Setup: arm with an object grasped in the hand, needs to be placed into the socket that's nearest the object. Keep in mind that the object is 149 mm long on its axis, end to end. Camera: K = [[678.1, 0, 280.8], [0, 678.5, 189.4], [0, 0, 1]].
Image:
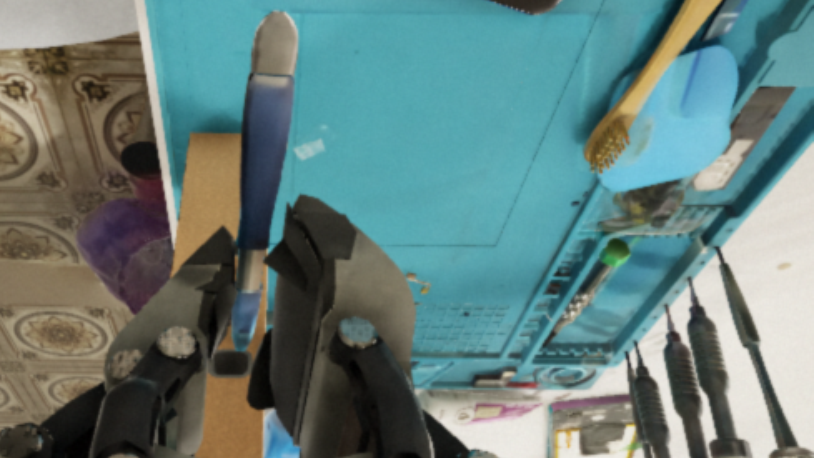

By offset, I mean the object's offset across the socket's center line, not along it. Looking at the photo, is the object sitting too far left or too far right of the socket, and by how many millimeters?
Too far right, 4 mm
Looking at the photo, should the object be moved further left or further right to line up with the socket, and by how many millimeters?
Further left, 4 mm
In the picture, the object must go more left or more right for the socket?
More left
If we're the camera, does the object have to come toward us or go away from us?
toward us
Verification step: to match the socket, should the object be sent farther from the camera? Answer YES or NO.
NO
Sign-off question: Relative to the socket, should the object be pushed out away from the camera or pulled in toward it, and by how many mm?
In toward the camera, 1 mm
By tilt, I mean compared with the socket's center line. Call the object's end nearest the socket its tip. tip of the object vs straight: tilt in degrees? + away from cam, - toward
+7°
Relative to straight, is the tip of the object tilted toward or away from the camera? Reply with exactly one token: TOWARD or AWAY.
AWAY
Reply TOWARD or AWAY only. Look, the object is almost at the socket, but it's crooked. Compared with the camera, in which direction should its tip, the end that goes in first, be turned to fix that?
TOWARD
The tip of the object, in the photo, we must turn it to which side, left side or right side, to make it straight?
right
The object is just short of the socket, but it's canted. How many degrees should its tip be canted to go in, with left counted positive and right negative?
-3°
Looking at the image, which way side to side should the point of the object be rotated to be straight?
Right
